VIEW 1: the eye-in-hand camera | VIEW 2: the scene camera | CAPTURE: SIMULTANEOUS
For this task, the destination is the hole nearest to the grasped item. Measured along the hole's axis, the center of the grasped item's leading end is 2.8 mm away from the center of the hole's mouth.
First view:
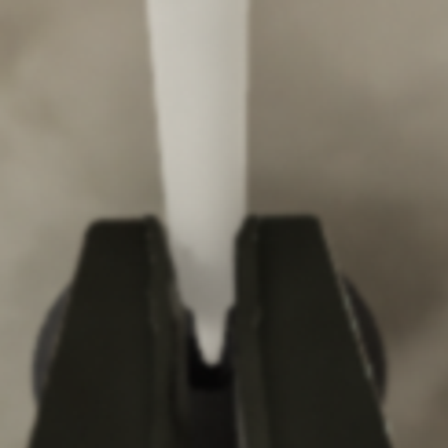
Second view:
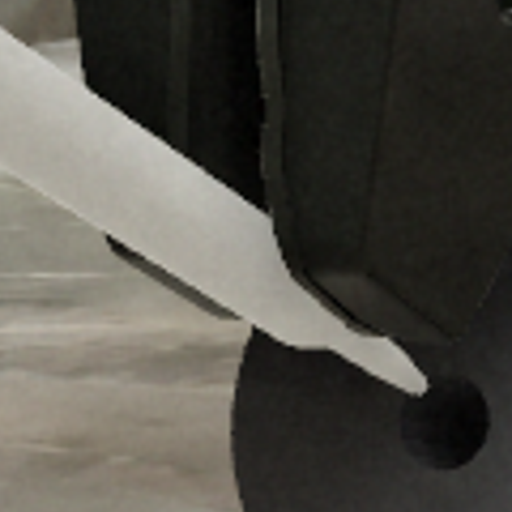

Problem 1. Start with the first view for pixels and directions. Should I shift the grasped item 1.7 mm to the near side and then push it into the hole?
No. That move goes the wrong way. Swing the grasped item's rear end 9° to the far side, pivoting on its leading end. Shift the grasped item 1.7 mm to the far side. Then slide it straight in.
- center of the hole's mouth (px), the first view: (208, 361)
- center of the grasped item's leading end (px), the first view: (211, 360)
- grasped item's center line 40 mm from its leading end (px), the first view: (199, 54)
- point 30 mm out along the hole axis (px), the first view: (203, 96)
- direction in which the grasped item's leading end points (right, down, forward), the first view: [0.08, 0.38, 0.92]
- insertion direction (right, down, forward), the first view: [0.06, 0.53, 0.84]
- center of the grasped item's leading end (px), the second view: (421, 386)
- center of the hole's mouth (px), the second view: (443, 422)
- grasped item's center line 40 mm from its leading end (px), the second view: (42, 135)
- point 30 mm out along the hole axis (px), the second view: (167, 366)
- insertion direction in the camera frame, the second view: [0.50, 0.01, 0.87]
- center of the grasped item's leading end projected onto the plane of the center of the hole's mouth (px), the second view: (443, 391)
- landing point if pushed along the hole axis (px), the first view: (212, 379)

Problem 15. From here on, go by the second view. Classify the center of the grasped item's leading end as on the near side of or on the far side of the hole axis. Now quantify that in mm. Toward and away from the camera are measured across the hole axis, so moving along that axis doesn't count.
far side, 0.5 mm
